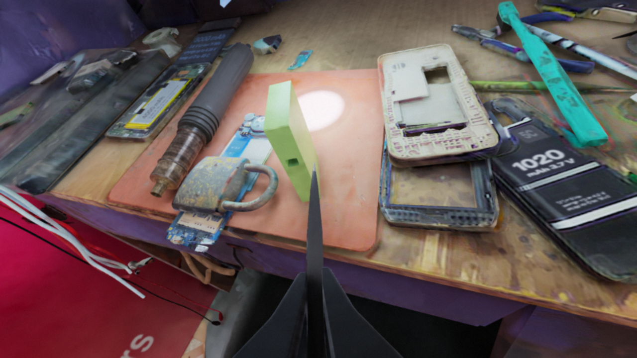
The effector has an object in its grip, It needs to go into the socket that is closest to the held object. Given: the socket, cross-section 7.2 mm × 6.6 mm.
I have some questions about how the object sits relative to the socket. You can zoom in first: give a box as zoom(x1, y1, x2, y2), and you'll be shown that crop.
zoom(250, 120, 350, 220)
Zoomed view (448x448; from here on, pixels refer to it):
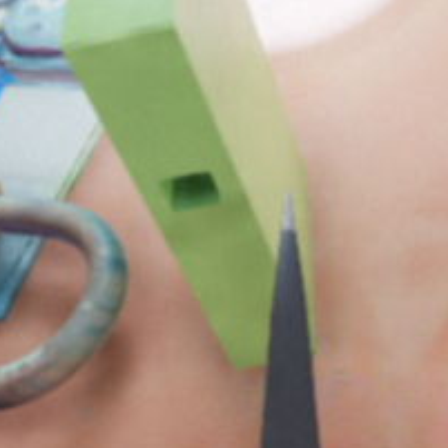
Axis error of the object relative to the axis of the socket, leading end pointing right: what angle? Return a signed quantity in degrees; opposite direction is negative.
+1
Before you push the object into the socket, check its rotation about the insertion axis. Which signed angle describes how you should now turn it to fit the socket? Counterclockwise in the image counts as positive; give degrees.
+21°
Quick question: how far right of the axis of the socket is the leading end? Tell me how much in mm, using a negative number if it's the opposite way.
+12.7
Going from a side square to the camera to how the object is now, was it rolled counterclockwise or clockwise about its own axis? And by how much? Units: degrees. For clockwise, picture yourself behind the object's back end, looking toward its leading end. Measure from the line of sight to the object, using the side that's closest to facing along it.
Clockwise, 7 degrees
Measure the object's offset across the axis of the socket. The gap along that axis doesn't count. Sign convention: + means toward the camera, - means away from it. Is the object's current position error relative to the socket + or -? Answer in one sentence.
The error is +.
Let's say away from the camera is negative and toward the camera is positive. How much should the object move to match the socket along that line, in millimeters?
-2.2 mm
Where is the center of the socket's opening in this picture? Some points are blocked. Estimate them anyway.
x=190, y=192
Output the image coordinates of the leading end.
x=287, y=195
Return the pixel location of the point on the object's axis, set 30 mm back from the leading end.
x=288, y=395
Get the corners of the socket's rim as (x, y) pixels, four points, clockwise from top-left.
x=156, y=181, x=209, y=170, x=224, y=202, x=172, y=212
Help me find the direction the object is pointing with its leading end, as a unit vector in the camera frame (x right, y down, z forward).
[-0.01, -0.81, 0.59]
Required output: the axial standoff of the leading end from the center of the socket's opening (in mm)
2.5 mm
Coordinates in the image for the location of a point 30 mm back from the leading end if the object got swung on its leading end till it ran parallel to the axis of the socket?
x=294, y=392
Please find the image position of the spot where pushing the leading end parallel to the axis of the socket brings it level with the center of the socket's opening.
x=286, y=180
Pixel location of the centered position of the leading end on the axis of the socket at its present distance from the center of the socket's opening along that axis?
x=190, y=206
